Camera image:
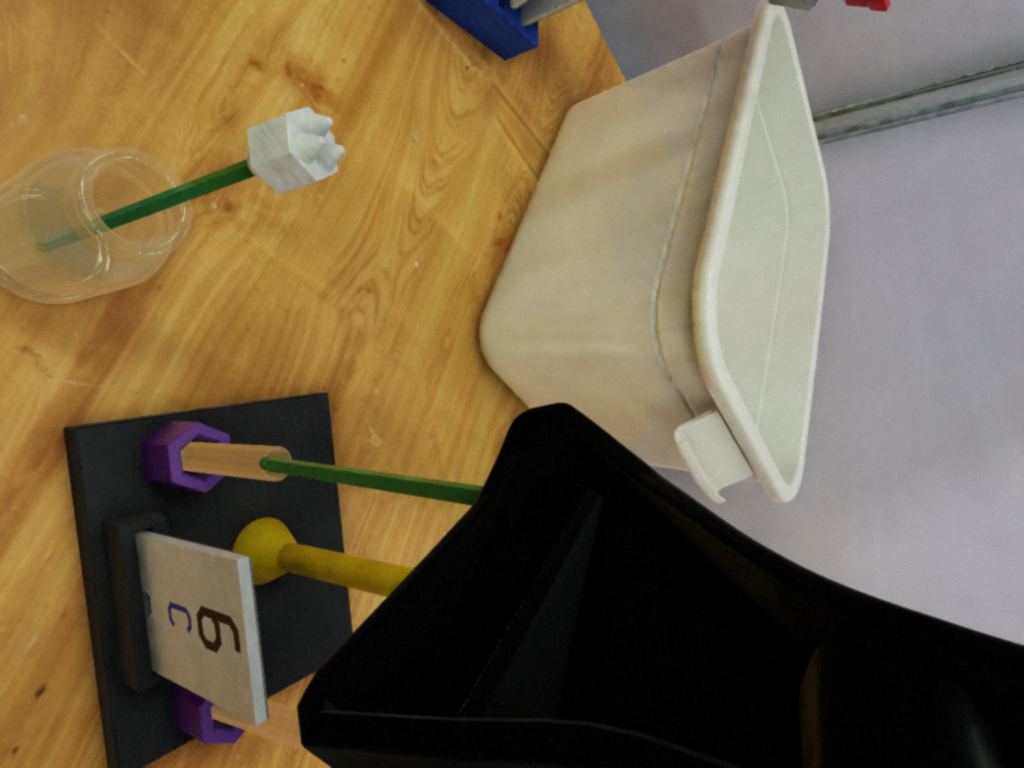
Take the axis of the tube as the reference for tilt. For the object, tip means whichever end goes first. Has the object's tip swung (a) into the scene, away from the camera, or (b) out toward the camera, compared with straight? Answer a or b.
a

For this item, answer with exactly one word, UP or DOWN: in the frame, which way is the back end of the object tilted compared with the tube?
DOWN

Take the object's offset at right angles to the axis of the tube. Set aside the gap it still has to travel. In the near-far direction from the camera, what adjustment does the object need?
Move it farther from the camera.

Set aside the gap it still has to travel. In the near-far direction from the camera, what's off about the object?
It's too near the camera.
